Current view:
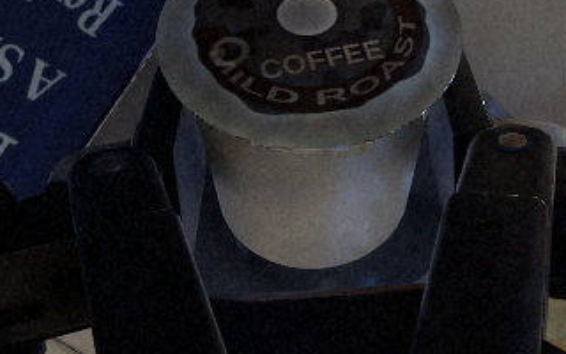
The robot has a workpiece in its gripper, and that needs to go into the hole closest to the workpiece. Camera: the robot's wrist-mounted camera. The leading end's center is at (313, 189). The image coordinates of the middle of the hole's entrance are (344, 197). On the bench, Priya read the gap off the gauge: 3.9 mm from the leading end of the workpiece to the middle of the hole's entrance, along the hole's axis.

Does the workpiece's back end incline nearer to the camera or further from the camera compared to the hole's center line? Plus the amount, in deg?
2° further

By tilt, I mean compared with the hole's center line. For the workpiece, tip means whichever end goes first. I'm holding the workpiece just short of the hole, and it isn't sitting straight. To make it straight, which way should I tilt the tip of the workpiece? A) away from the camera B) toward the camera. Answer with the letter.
A
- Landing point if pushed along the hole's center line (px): (314, 200)

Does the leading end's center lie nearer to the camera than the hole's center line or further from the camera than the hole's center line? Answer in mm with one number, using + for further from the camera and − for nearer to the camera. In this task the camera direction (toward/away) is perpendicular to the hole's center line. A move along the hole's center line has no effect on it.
-0.1
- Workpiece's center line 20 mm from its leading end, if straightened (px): (305, 128)
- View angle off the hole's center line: 33°
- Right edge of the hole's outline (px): (460, 184)

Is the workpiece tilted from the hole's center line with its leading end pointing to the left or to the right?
Left
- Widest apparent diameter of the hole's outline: 232 px
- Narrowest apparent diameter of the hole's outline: 196 px

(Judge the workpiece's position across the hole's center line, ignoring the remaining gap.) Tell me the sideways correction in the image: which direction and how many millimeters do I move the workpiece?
Right, 6.0 mm
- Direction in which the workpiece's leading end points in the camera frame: [0.00, 0.66, 0.75]
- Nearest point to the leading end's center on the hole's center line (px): (343, 186)
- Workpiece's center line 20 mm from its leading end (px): (311, 125)
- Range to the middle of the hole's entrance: 21.0 cm
